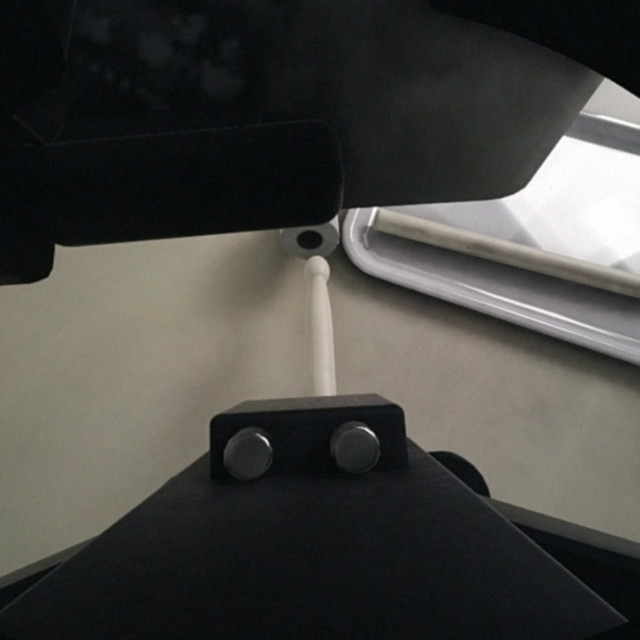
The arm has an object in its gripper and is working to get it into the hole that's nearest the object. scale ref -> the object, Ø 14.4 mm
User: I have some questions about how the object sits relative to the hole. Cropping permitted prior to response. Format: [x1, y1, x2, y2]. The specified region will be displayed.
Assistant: [250, 210, 380, 340]
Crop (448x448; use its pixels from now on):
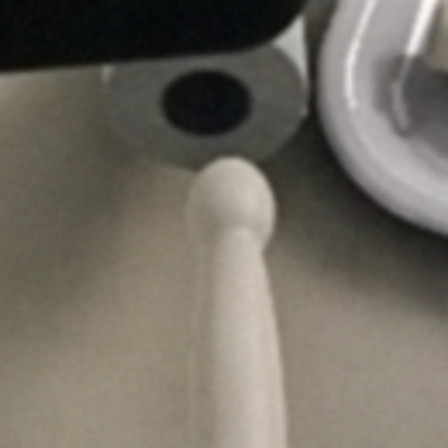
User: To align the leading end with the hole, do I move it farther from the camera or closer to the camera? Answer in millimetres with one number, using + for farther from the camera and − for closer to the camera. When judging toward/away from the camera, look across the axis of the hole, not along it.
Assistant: -0.2
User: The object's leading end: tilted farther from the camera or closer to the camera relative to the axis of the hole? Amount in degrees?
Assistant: 0°
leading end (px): [229, 166]
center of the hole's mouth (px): [206, 104]
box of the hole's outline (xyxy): [163, 72, 249, 134]
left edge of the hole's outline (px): [163, 105]
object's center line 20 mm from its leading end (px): [232, 261]
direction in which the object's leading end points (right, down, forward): [-0.03, -0.86, 0.50]
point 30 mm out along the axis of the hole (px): [210, 239]
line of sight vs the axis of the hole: 45°
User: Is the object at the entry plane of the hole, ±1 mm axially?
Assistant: no
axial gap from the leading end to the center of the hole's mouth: 14.5 mm
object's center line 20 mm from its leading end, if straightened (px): [232, 261]
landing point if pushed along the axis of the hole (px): [226, 104]
